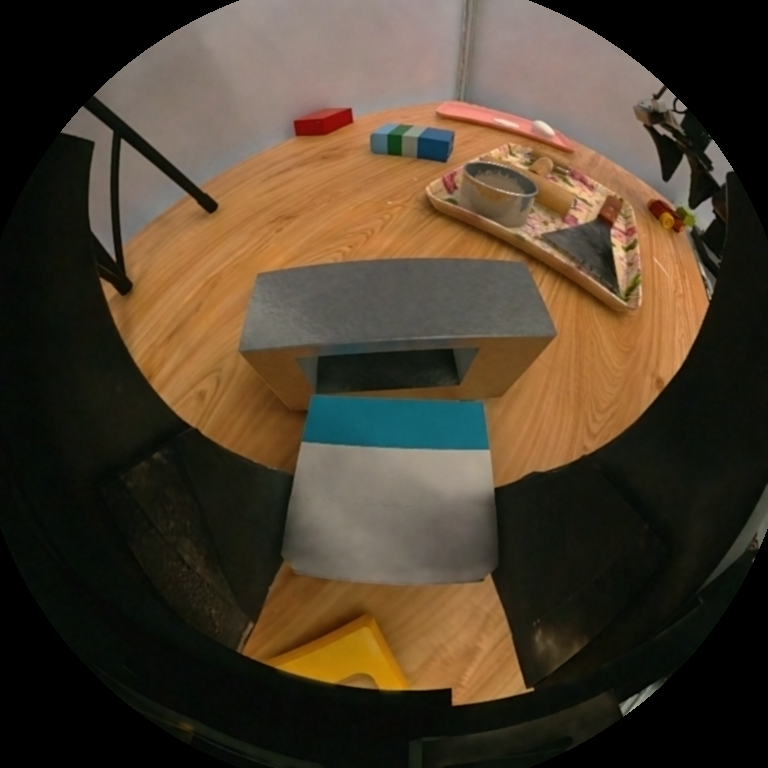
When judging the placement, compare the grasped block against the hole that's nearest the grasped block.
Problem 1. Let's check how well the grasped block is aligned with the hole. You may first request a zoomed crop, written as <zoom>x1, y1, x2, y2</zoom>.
<zoom>180, 260, 600, 680</zoom>
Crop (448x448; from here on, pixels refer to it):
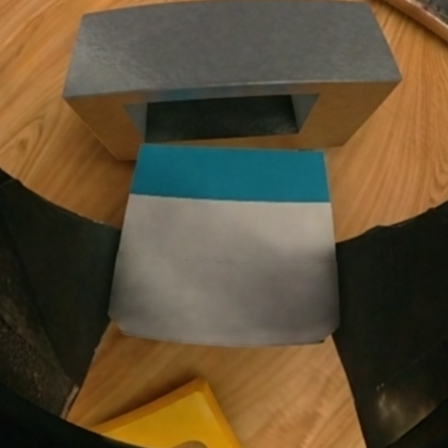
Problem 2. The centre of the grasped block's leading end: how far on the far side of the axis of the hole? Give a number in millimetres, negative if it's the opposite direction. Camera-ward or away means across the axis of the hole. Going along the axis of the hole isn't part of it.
11
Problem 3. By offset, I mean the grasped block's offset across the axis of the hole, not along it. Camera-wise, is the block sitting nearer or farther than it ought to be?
farther
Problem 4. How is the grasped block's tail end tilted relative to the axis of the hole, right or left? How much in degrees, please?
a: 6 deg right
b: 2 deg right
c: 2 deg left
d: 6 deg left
d
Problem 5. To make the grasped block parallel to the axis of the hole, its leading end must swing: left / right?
Left
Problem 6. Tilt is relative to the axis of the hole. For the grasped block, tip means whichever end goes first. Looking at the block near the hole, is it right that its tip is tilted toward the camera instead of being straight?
No
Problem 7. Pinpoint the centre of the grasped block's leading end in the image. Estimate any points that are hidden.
(231,171)
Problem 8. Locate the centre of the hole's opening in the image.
(222,120)
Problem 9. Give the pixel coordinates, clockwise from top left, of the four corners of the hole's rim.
(122,104), (320,93), (298,134), (145,143)
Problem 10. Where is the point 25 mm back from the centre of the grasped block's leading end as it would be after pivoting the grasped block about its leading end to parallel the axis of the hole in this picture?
(236,236)
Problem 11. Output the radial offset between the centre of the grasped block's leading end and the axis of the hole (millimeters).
11
